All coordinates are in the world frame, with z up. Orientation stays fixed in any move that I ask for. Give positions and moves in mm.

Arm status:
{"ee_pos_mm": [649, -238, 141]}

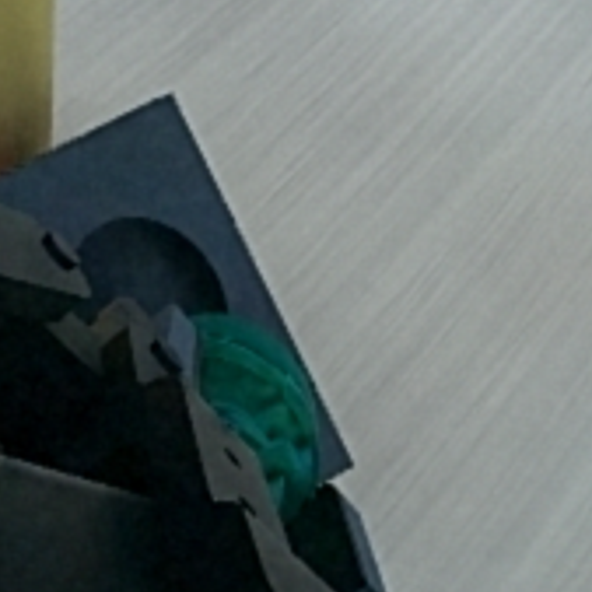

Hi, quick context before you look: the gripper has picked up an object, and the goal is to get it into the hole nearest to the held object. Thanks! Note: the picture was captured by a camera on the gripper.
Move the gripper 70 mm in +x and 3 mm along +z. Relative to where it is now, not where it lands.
[70, 0, 3]
